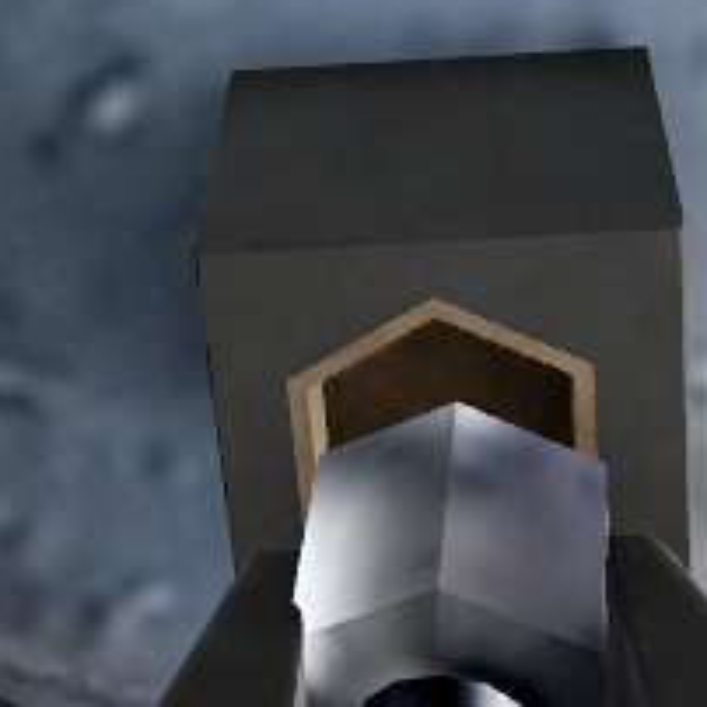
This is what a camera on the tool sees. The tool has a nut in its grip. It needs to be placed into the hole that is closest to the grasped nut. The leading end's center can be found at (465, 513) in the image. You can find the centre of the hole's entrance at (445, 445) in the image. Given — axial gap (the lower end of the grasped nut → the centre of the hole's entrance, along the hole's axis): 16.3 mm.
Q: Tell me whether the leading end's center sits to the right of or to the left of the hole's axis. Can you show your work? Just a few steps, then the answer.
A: Leading end at (465, 513), hole at (445, 445)
Gap along the axis ≈ 16.3 mm
Pushed straight in, it lands at (462, 334)
Its miss has a component of 18.1 px to the right
Scale that way ≈ 16.54 px/mm
Offset = 18.1 / 16.54 = 1.1 mm
So: Right
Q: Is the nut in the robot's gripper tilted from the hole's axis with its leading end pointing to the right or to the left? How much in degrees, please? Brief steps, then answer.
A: Leading end at (465, 513)
10 mm back along its center line: (449, 684)
If it were straight, that would be at (467, 652)
The difference has a component of 17.9 px to the left
At about 20.97 px/mm, that's 17.9 / 20.97 = 0.9 mm
Its rear end leans asin(0.9 / 10) = 5° that way, so its leading end points to the right
So: Right, 5°
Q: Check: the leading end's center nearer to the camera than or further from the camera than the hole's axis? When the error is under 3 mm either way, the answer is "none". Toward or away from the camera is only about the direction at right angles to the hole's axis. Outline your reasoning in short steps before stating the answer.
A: Leading end at (465, 513), hole at (445, 445)
Gap along the axis ≈ 16.3 mm
Pushed straight in, it lands at (462, 334)
Its miss has a component of 110.3 px nearer to the camera
Scale that way ≈ 13.93 px/mm
Offset = 110.3 / 13.93 = 7.9 mm
So: Nearer
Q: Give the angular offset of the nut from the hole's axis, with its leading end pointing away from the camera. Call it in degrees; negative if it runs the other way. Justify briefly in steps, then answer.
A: Leading end at (465, 513)
10 mm back along its center line: (449, 684)
If it were straight, that would be at (467, 652)
The difference has a component of 36.9 px further from the camera
At about 16.63 px/mm, that's 36.9 / 16.63 = 2.2 mm
Its rear end leans asin(2.2 / 10) = 13° that way, so its leading end points nearer to the camera
So: -13
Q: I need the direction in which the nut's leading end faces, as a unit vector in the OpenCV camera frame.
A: [0.09, -0.55, 0.83]
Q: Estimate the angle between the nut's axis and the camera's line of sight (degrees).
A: 52°
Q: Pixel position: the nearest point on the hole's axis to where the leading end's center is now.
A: (445, 635)
